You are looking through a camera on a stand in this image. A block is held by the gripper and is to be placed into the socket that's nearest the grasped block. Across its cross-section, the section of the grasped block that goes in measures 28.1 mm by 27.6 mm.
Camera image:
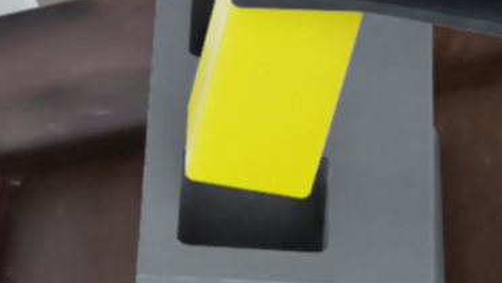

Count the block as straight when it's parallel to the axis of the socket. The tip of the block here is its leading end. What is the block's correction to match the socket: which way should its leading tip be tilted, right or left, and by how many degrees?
Right, 8 degrees

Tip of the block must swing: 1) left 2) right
2

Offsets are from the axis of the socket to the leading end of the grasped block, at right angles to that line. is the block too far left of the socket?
yes

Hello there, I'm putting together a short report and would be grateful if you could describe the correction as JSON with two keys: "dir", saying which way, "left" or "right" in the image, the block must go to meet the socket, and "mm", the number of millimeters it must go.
{"dir": "right", "mm": 2.1}

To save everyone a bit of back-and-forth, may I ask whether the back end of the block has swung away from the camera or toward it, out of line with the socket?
Away
